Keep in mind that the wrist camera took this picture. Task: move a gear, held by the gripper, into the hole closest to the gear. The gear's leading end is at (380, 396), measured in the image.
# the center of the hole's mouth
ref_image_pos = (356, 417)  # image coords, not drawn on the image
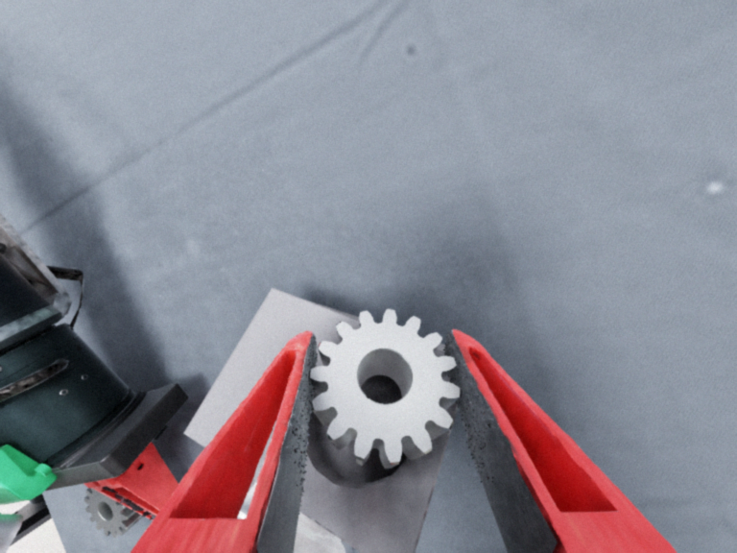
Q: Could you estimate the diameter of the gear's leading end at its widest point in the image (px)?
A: 129 px
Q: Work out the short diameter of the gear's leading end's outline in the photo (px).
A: 120 px
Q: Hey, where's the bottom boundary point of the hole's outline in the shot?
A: (355, 489)
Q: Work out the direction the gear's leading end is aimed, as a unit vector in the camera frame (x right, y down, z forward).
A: [-0.02, 0.57, 0.82]
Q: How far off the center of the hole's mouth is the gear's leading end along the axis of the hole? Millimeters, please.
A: Hard to tell from nearly end-on: probably 2 to 15 mm. A side view would help.
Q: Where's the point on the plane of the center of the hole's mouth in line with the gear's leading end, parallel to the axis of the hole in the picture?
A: (383, 399)
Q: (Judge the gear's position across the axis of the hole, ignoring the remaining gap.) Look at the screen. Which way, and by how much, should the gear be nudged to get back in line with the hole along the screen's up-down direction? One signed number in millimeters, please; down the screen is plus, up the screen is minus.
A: +6.0 mm
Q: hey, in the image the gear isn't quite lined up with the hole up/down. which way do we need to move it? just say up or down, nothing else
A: down
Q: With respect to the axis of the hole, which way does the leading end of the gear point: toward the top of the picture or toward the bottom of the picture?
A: down
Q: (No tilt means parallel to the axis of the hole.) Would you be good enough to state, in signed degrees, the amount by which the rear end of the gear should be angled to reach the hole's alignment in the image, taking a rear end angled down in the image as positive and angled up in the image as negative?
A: +6.6°
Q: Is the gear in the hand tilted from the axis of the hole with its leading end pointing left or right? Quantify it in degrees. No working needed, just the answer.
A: left, 11.7°
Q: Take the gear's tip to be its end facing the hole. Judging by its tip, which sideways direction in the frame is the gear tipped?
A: Left
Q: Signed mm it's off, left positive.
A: -10.0 mm
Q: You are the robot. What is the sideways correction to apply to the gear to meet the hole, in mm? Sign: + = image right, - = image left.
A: -10.0 mm
